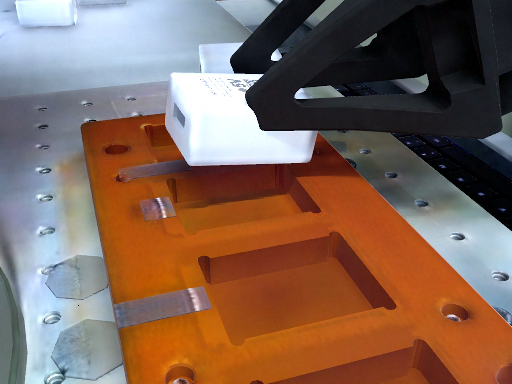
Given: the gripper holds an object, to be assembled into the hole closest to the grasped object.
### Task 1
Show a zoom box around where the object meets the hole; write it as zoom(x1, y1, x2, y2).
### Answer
zoom(50, 30, 330, 310)
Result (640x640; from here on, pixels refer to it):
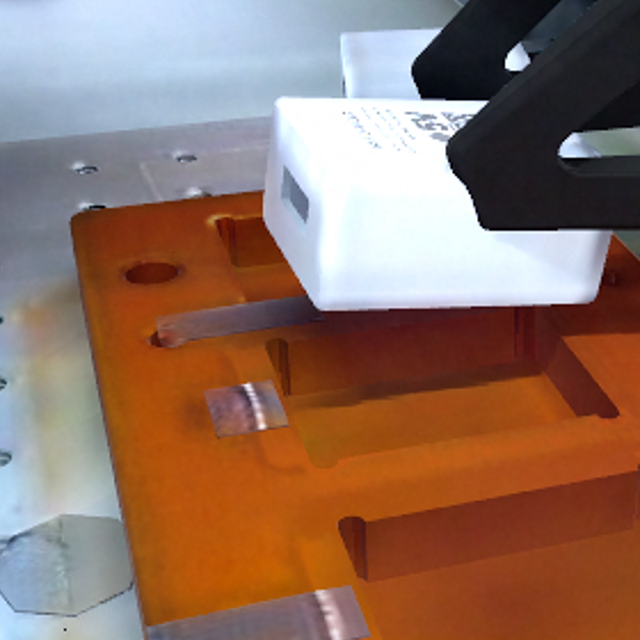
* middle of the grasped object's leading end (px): (422, 264)
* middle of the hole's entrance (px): (435, 377)
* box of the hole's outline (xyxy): [261, 301, 625, 471]
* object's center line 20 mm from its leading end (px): (443, 148)
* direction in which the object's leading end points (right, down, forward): [-0.18, 0.86, 0.49]
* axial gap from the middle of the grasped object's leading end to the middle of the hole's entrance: 11.3 mm
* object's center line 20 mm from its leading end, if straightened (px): (422, 147)
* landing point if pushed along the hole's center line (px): (423, 325)
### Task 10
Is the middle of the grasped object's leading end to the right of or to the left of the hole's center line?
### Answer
left
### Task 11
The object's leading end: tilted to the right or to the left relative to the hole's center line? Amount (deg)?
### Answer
left, 10 deg
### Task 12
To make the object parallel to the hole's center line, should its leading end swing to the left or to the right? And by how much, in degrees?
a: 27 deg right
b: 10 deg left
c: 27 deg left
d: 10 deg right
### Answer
d
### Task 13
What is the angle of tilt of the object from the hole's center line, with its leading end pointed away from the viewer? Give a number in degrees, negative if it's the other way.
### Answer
-1
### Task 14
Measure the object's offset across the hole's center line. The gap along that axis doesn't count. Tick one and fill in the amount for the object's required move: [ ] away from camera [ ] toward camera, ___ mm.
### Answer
Toward camera, 16.7 mm
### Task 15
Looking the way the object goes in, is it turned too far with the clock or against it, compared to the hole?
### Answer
Against it
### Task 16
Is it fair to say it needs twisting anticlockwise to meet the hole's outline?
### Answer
No
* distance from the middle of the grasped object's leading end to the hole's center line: 16.8 mm
